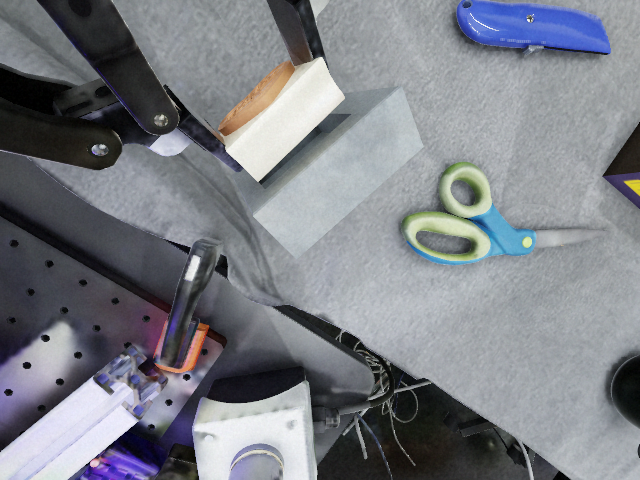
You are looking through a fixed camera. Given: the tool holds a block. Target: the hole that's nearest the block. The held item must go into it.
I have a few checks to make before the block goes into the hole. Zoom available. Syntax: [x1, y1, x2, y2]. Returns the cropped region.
[190, 40, 420, 270]
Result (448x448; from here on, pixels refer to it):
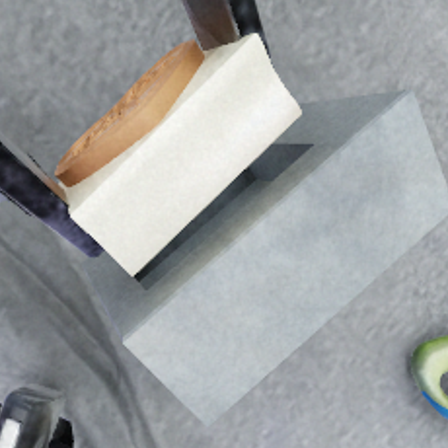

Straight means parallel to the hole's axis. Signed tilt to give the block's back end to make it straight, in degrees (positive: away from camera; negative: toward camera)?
+2°

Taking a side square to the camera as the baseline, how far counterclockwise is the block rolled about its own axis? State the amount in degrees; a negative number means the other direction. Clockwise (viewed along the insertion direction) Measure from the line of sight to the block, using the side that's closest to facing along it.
7

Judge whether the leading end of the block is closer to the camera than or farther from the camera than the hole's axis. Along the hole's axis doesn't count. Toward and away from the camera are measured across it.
closer

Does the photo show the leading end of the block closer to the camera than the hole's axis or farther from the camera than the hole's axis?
closer

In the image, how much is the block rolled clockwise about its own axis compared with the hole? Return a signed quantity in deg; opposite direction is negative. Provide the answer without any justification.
3
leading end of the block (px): [187, 182]
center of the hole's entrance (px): [197, 205]
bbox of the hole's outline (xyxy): [110, 142, 315, 291]
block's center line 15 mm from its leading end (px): [146, 131]
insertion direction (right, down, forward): [0.53, 0.62, 0.57]
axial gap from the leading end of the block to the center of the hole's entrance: 7.1 mm
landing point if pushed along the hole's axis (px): [203, 205]
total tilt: 4 deg
